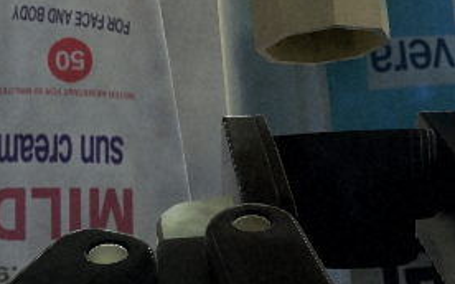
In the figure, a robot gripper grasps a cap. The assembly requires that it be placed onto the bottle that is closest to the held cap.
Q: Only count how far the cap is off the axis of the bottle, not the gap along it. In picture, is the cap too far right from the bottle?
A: Yes
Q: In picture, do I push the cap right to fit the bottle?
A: No
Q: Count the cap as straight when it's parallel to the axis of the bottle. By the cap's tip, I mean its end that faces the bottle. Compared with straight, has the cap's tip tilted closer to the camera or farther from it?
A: Closer to the camera.
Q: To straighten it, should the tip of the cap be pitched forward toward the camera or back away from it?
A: The tip should be pitched back away from the camera.
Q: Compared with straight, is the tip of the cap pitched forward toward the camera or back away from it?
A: The tip is pitched forward toward the camera.
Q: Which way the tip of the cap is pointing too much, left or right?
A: It points too much to the right.
